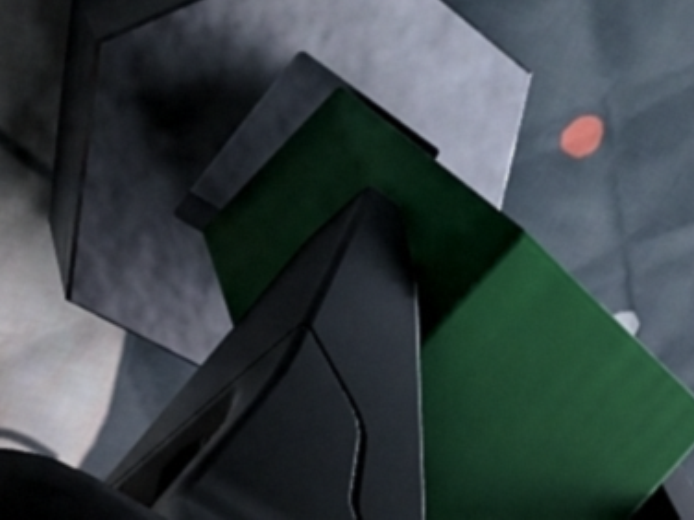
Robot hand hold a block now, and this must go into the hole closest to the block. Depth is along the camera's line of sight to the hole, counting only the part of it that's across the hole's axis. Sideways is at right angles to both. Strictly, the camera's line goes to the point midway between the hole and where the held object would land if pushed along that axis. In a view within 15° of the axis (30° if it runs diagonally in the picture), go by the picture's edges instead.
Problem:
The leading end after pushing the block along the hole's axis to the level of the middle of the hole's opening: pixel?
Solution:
(324,200)
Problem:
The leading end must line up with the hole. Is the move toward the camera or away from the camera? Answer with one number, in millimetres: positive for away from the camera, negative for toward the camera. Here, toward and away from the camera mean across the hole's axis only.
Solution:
-3.8
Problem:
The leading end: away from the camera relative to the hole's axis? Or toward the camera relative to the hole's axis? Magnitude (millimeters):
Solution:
Away, 3.8 mm
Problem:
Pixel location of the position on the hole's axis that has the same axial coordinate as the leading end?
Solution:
(325,199)
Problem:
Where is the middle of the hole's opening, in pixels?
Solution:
(312,181)
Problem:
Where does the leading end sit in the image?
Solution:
(338,218)
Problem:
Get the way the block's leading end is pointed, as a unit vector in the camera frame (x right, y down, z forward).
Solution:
[-0.26, -0.17, 0.95]
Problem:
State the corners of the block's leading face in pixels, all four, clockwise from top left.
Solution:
(338,82), (468,208), (337,348), (198,230)
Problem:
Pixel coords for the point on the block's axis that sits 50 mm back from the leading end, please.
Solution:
(447,364)
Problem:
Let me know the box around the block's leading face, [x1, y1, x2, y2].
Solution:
[198, 82, 468, 348]
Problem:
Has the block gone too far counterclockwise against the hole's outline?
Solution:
No
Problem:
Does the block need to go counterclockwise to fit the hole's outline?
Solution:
Yes
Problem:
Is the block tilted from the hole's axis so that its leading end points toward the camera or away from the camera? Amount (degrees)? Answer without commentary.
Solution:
Away, 12°
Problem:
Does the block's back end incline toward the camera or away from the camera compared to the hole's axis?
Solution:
Toward
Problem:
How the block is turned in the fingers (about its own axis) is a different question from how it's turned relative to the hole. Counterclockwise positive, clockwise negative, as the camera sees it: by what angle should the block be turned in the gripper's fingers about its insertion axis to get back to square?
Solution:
6°
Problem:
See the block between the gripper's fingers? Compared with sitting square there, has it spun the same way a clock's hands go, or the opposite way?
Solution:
It has spun the same way as a clock's hands, by 6°.
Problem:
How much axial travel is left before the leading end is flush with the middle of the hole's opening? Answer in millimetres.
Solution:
6.3 mm
